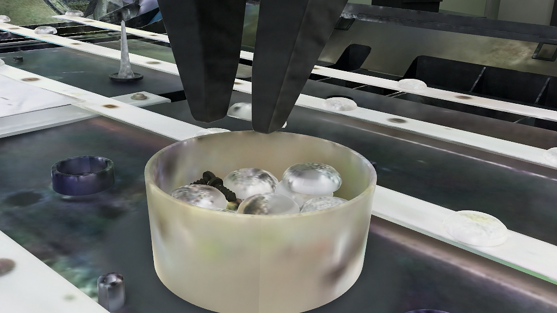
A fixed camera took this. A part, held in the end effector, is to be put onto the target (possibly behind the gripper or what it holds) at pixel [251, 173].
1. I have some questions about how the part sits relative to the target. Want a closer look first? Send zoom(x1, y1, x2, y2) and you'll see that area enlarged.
zoom(170, 90, 290, 210)
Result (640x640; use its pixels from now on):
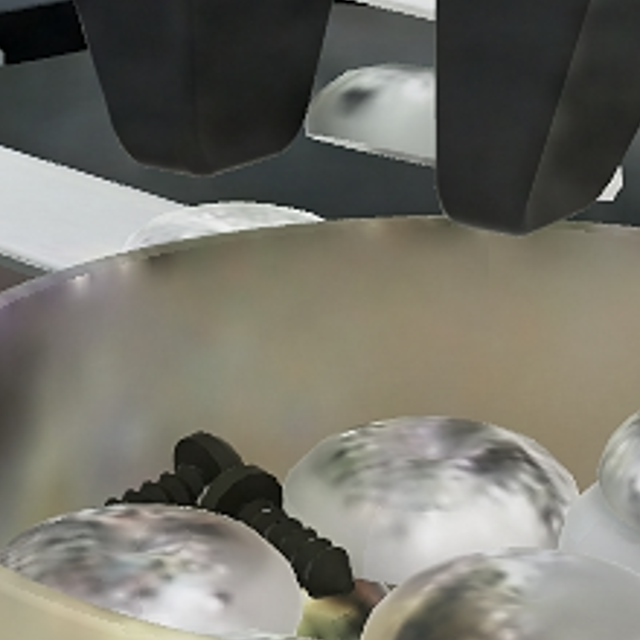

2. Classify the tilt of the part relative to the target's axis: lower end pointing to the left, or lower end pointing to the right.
left

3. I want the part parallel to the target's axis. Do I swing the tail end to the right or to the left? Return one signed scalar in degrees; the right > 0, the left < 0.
-11

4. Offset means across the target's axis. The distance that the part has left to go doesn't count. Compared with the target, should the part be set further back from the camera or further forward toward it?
Further back

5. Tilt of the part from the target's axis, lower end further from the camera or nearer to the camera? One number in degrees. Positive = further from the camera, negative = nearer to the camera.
-19
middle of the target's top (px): [431, 445]
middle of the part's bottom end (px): [459, 168]
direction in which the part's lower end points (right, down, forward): [-0.21, 0.98, 0.02]
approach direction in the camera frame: [-0.04, 0.94, 0.35]

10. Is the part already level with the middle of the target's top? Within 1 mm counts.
no
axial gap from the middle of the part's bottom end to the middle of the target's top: 15.3 mm
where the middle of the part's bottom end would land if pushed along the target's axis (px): [452, 459]
